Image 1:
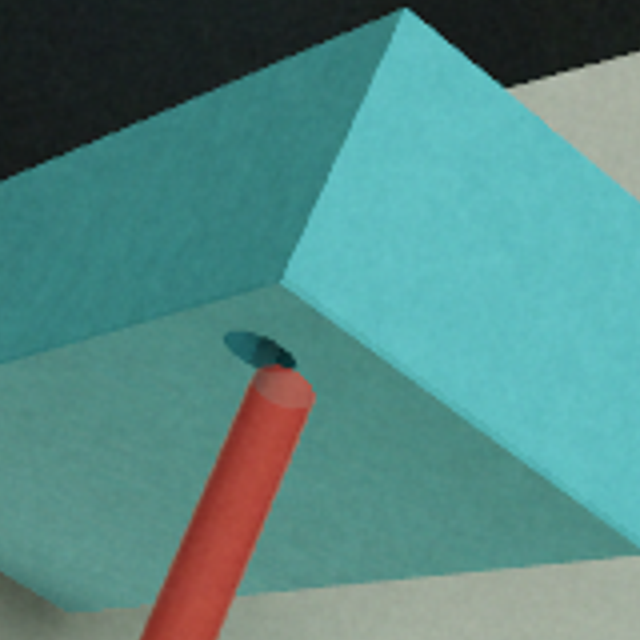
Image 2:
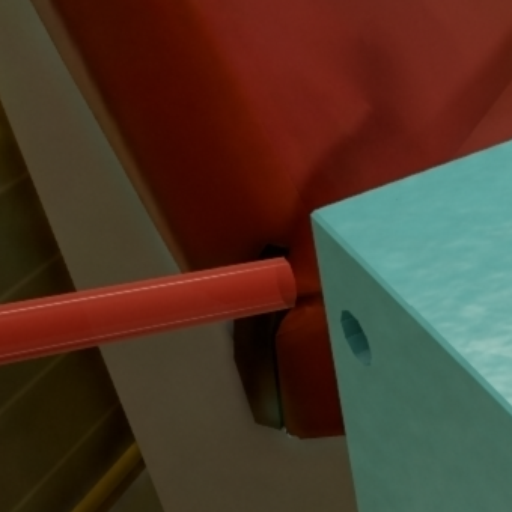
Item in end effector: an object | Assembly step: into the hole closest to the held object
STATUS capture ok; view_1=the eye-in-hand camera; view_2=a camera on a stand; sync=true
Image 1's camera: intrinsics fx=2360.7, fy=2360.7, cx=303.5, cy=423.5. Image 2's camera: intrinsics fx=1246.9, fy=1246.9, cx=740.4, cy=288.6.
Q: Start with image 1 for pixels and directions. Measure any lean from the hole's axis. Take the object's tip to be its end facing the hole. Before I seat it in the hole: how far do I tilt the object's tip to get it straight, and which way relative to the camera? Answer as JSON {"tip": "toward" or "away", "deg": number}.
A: {"tip": "toward", "deg": 11}

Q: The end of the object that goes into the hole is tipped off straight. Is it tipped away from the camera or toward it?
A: away

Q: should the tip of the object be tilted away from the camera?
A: no

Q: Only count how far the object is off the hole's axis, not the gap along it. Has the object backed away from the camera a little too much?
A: No

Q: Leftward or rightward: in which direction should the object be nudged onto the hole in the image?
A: Leftward

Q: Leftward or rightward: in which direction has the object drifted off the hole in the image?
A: Rightward

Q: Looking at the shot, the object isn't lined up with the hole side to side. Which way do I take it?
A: Left
